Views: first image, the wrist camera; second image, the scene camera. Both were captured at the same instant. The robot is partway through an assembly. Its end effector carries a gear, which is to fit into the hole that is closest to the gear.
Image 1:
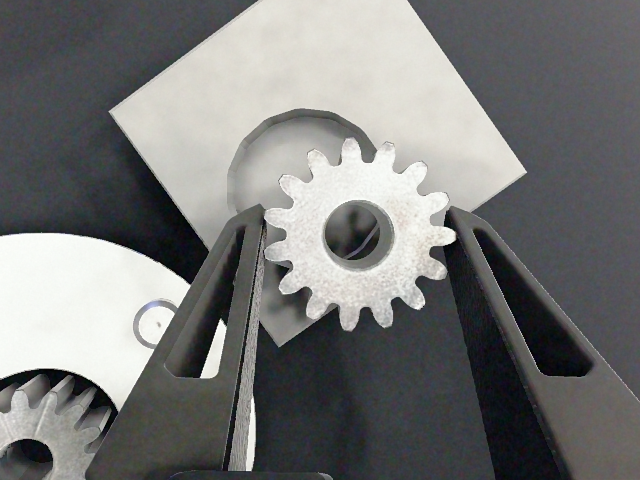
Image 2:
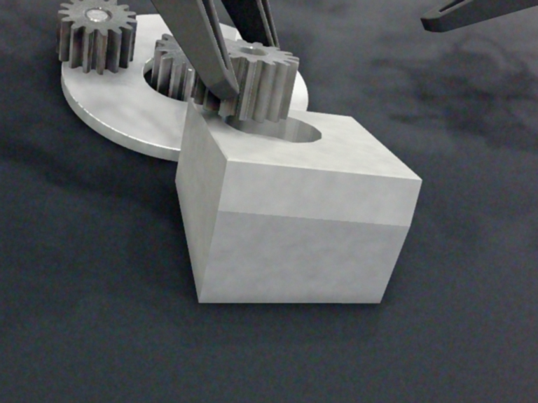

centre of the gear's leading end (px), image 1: [352, 232]
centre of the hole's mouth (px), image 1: [306, 190]
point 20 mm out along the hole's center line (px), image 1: [303, 185]
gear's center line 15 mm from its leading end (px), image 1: [355, 234]
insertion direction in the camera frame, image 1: [0.02, -0.05, 1.00]
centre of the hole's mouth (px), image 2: [271, 125]
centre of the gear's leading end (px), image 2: [240, 107]
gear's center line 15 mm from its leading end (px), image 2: [246, 73]
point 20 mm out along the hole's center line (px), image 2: [280, 82]
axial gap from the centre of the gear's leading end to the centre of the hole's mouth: 8 mm
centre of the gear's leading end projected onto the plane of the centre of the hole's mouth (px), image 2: [237, 123]
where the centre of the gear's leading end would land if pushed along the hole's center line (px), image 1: [350, 231]
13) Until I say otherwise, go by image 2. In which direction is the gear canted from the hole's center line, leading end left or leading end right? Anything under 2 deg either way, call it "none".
none
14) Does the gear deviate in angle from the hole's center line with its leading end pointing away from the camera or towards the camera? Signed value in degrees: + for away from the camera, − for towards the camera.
1
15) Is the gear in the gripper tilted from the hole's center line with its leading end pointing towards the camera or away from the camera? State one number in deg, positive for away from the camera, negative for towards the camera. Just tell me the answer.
1
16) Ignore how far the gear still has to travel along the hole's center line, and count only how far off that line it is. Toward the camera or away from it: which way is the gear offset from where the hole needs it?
Toward
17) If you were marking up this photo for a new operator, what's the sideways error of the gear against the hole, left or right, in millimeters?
Left, 15 mm
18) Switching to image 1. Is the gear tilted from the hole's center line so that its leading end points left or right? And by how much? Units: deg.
1 deg left
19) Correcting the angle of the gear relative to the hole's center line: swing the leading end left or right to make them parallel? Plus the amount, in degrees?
1 deg right
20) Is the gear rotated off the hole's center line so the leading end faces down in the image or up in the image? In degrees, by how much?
0 deg
